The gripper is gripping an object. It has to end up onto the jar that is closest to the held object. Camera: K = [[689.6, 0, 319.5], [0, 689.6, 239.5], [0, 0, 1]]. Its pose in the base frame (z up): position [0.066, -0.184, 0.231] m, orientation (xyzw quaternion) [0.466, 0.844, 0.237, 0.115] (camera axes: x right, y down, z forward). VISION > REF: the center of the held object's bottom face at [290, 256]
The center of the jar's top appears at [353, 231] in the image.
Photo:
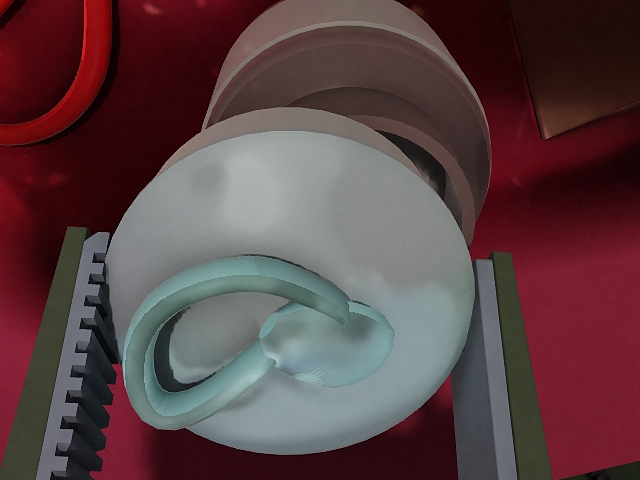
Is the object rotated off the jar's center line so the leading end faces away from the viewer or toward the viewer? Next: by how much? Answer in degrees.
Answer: away, 5°
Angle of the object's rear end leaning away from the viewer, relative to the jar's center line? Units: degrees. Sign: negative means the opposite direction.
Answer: -5
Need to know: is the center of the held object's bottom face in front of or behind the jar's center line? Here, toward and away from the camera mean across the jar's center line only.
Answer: in front
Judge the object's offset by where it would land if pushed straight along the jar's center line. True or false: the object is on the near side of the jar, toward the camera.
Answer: True
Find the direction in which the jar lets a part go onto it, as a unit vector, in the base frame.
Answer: [0.00, 0.00, -1.00]
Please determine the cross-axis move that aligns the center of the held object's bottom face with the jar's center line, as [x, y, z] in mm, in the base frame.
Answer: [-4.7, 14.0, 0.0]
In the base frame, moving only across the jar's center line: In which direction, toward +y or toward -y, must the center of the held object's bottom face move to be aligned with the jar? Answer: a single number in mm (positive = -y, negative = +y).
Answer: -14
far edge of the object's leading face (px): [301, 381]
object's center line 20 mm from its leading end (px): [290, 305]
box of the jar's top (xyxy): [231, 115, 475, 328]
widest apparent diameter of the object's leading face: 307 px
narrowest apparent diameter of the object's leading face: 274 px
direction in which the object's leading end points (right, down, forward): [-0.03, -0.42, 0.91]
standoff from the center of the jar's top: 17 mm
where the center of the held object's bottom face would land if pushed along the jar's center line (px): [291, 218]
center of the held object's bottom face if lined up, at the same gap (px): [358, 270]
